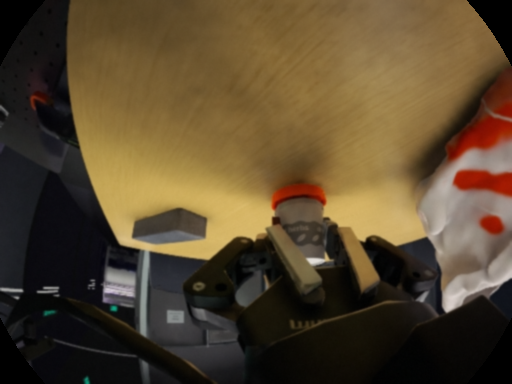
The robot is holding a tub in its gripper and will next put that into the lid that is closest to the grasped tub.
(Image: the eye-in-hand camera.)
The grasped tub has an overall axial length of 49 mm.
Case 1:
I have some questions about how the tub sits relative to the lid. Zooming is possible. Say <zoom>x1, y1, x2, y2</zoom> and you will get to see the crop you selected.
<zoom>250, 170, 350, 270</zoom>
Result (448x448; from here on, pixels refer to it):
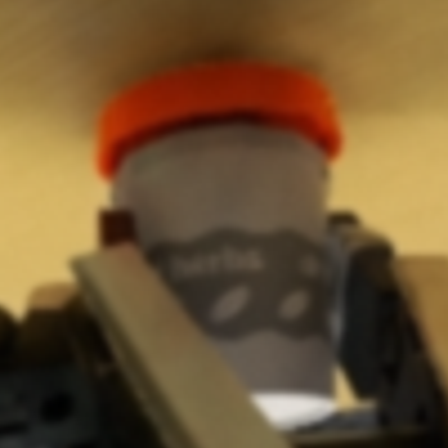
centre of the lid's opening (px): (220, 160)
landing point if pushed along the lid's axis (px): (218, 160)
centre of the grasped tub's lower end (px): (220, 180)
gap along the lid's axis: 4.3 mm
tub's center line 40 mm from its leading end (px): (235, 370)
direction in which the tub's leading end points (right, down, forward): [0.02, -0.84, 0.54]
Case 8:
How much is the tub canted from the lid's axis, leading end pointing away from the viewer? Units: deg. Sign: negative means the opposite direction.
7
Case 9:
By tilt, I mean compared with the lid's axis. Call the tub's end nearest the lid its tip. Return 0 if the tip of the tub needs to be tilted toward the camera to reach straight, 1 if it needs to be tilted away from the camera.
0
